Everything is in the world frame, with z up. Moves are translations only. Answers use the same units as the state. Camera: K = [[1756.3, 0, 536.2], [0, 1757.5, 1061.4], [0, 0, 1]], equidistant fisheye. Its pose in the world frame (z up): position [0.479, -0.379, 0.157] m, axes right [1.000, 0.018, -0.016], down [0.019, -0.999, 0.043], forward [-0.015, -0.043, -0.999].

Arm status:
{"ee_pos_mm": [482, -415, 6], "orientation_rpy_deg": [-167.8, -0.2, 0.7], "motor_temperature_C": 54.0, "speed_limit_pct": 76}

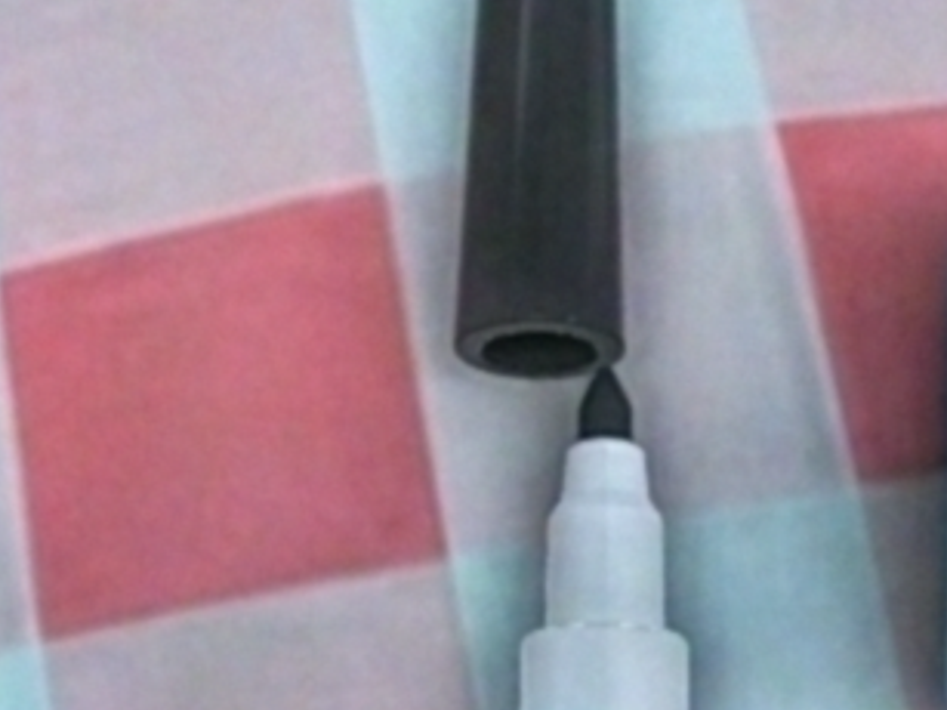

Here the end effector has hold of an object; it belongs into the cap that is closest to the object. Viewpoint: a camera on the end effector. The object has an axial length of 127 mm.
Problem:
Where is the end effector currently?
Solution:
[482, -415, 6]
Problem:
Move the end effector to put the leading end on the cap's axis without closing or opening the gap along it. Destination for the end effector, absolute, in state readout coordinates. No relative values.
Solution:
[476, -415, 6]
